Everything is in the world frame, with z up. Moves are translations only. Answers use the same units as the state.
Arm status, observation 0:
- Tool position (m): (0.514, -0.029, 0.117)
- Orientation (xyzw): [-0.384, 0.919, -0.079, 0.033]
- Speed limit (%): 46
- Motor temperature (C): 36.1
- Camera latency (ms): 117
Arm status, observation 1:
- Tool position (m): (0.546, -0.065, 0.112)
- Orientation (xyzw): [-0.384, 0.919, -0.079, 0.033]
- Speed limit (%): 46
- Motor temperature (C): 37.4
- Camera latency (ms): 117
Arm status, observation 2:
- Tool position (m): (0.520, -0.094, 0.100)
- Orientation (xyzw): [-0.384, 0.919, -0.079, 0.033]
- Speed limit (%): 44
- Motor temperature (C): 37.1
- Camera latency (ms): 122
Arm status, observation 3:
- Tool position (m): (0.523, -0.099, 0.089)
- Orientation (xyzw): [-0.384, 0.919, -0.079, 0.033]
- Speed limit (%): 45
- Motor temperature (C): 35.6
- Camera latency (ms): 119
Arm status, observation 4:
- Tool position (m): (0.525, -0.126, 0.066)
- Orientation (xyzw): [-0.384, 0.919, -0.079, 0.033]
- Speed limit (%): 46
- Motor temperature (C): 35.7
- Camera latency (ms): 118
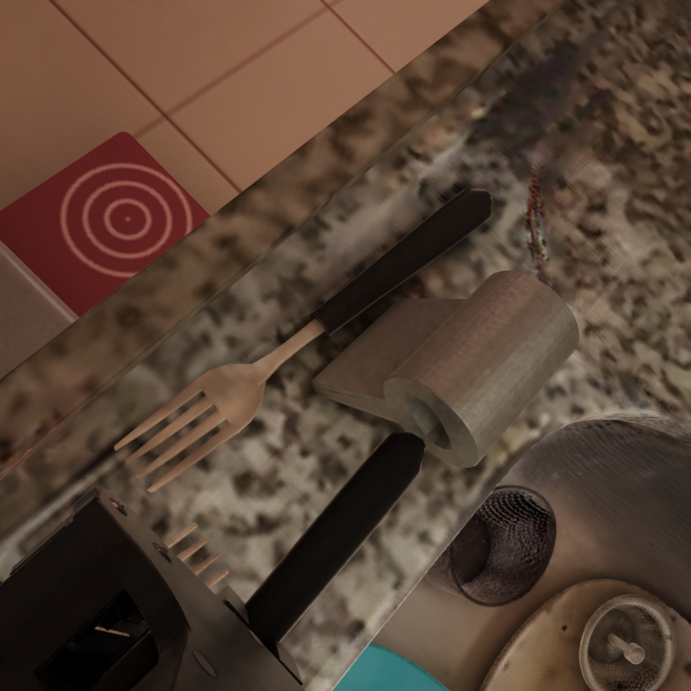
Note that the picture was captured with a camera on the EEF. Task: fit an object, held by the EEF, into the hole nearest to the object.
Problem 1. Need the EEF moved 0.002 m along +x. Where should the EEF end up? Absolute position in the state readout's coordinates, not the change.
(0.527, -0.126, 0.066)

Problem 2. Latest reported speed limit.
46%
